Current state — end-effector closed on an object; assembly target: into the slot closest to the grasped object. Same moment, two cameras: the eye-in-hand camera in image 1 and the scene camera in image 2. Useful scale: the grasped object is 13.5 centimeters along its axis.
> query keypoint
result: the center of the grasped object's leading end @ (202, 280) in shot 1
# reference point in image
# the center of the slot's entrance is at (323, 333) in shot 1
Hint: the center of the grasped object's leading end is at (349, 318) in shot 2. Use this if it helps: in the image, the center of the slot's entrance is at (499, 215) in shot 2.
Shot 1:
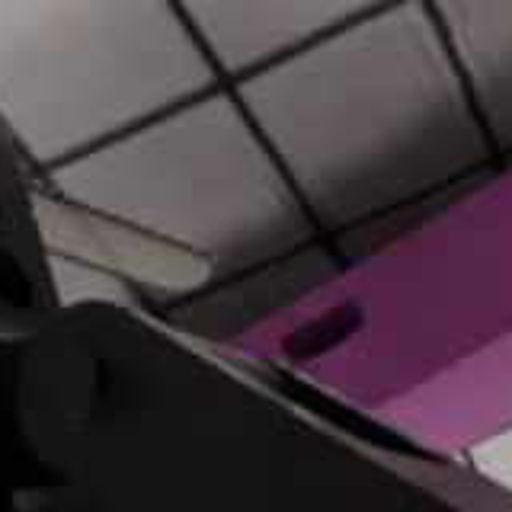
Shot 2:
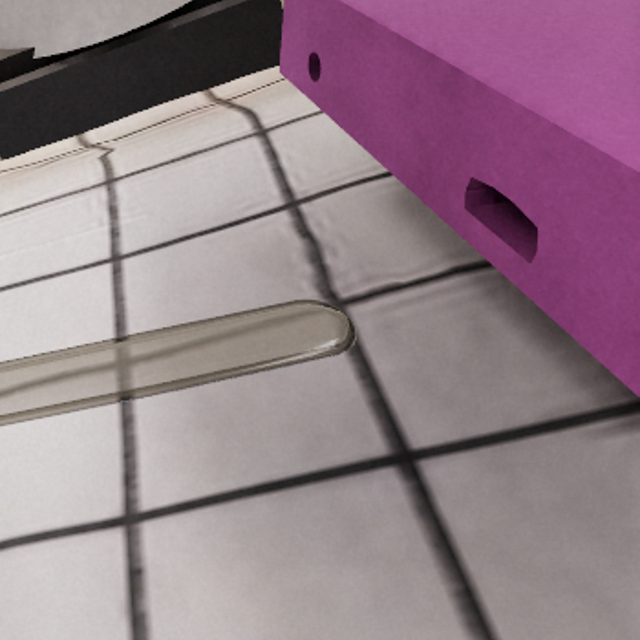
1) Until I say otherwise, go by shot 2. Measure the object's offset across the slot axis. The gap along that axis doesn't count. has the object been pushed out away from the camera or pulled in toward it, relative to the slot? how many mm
pulled in toward the camera, 1 mm

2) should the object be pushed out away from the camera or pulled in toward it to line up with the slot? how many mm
pushed out away from the camera, 1 mm

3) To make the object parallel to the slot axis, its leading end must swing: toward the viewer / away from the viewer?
toward

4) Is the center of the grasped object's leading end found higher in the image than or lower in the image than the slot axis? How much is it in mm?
lower, 10 mm

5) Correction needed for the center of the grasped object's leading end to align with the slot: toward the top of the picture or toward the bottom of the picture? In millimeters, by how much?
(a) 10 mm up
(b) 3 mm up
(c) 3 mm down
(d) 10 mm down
a

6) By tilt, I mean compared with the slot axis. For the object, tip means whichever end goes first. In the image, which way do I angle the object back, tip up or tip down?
Tip down

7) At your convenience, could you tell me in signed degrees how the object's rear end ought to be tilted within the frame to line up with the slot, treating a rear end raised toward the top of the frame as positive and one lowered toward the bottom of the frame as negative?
+4.0°

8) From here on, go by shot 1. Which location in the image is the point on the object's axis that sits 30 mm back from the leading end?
(73, 231)

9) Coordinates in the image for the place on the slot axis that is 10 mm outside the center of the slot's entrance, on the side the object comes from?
(297, 319)

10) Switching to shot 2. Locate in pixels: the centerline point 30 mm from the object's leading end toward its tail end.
(121, 369)

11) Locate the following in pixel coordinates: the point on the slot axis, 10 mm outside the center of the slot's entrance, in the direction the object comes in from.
(426, 225)

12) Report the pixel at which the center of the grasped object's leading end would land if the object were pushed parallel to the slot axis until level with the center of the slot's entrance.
(522, 294)

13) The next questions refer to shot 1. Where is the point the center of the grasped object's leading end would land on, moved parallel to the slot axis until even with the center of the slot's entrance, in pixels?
(269, 314)

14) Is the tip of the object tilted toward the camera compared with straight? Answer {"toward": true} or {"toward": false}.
{"toward": true}

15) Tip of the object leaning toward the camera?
Yes
